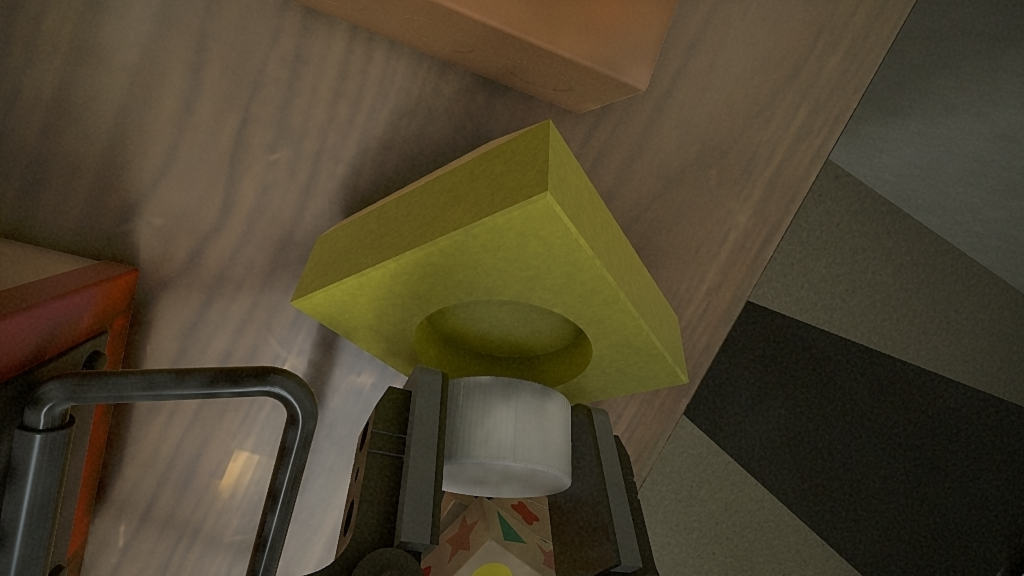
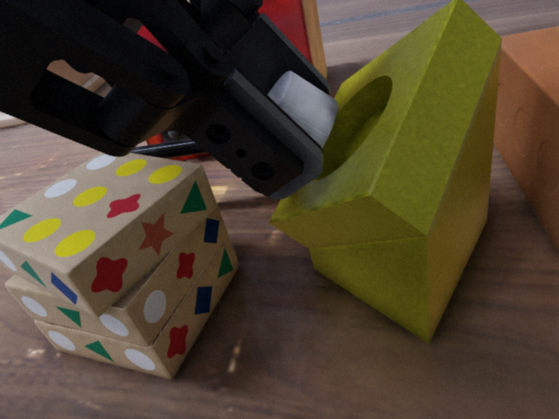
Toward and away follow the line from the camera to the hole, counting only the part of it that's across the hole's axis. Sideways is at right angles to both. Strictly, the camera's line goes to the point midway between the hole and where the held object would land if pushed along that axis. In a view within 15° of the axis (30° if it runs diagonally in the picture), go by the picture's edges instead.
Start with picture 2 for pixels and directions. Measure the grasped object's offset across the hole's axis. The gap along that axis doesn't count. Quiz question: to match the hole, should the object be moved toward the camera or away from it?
Toward it
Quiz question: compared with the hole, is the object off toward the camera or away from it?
Away from it
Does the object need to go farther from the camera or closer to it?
Closer to the camera, by 1.2 mm.
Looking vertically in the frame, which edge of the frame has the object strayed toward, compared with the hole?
The bottom edge
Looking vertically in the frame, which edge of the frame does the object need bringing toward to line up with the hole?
The top edge
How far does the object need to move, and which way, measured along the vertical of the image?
13.0 mm toward the top
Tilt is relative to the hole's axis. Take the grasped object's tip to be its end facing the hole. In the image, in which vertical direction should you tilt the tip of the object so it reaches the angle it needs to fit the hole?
Down
